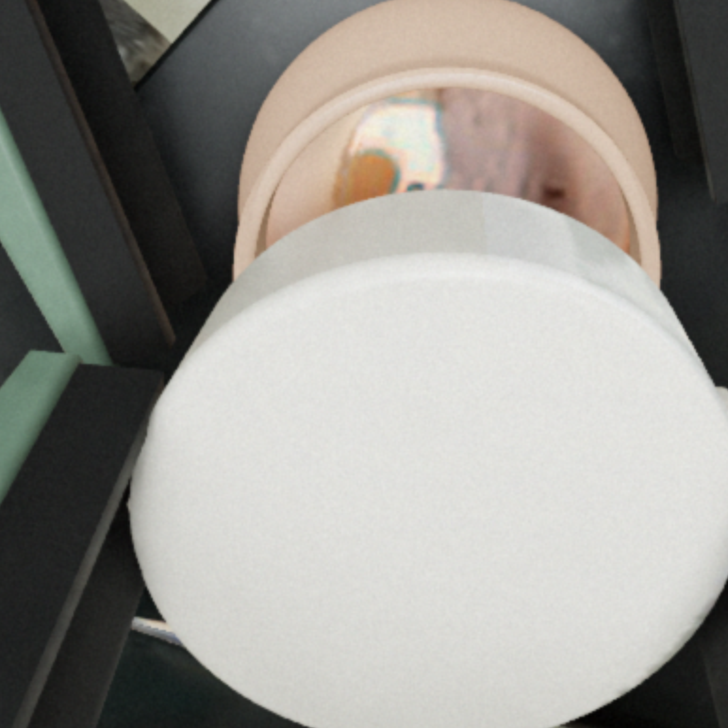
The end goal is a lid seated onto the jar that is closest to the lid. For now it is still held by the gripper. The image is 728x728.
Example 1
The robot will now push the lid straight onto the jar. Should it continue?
No. Tilt the lid's rear end 9 degrees closer to the camera, pivoting on its leading end. Shift the lid 13.9 mm closer to the camera. Then push it straight on.
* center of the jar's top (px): (449, 280)
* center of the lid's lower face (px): (445, 418)
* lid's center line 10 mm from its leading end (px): (444, 480)
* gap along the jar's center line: 6.3 mm
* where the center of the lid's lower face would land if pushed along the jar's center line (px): (445, 392)
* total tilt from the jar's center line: 9 degrees
